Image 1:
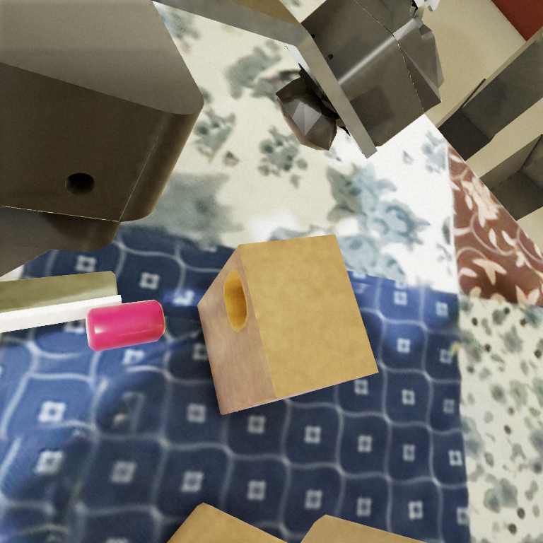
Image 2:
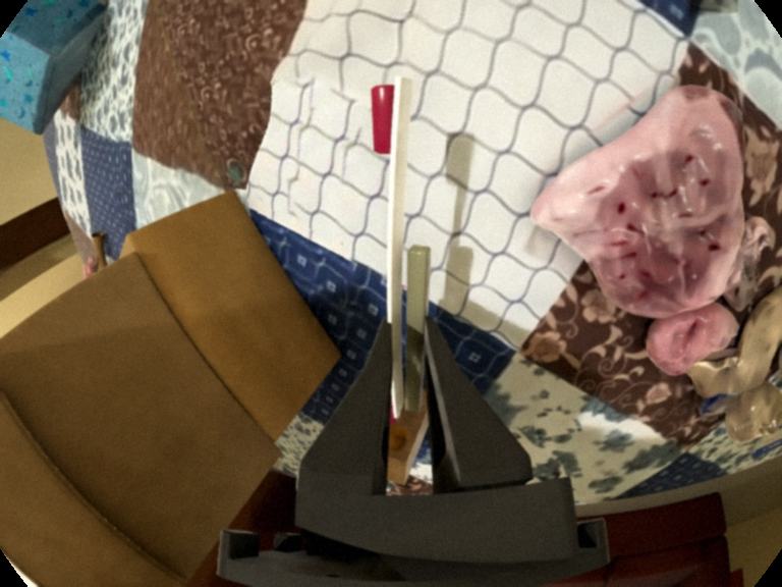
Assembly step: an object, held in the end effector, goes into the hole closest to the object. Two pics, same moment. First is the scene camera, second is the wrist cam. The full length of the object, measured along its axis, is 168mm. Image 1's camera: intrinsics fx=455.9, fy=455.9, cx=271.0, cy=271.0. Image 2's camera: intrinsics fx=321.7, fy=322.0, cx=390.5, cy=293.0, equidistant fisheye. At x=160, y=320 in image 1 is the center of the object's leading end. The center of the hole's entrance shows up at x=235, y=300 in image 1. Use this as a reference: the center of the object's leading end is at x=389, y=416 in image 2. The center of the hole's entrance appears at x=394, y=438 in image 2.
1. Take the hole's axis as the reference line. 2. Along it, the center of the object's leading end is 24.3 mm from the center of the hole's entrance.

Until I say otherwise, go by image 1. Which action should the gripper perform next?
Swing the object's rear end 3° away from the camera, pivoting on its leading end. Shift the object 2 mm up in the image. Then guide it straight in.
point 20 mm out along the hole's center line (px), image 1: x=173, y=310
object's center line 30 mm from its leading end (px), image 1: x=48, y=335
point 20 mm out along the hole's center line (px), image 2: x=394, y=420
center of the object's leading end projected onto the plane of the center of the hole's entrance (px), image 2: x=389, y=438
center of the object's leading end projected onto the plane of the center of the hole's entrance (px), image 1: x=237, y=307
